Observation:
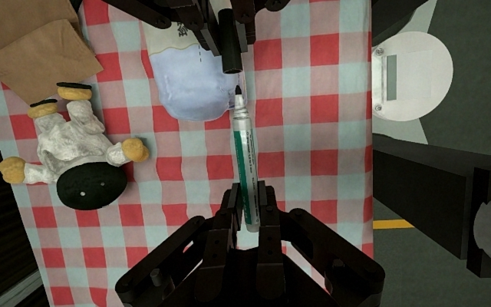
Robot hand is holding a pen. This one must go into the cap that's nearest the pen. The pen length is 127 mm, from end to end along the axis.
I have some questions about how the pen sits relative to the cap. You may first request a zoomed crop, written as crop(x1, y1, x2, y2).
crop(180, 30, 280, 130)
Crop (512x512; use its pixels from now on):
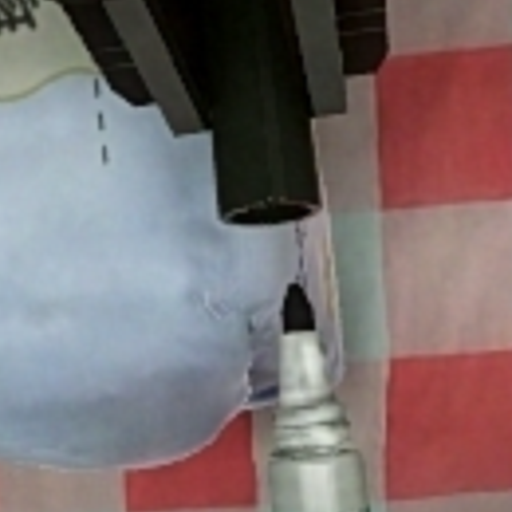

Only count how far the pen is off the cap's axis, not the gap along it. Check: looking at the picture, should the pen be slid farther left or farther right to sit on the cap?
Farther left

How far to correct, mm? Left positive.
2.4 mm

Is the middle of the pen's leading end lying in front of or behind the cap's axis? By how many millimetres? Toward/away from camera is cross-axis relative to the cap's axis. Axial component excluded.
Unclear from this view: somewhere between 11.0 mm in front and 1.0 mm behind. I'd look again from closer, or from another side.

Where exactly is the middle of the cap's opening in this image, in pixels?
[270, 215]

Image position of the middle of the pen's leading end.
[293, 283]

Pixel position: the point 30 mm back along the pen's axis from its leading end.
[316, 477]

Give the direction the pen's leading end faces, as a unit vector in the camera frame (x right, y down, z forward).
[-0.12, -0.97, -0.21]

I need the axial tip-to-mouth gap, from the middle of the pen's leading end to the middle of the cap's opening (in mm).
11.0 mm

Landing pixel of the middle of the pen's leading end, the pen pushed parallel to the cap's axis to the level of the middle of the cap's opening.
[285, 208]

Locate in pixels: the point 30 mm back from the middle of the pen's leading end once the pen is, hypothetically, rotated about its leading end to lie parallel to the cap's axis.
[315, 477]
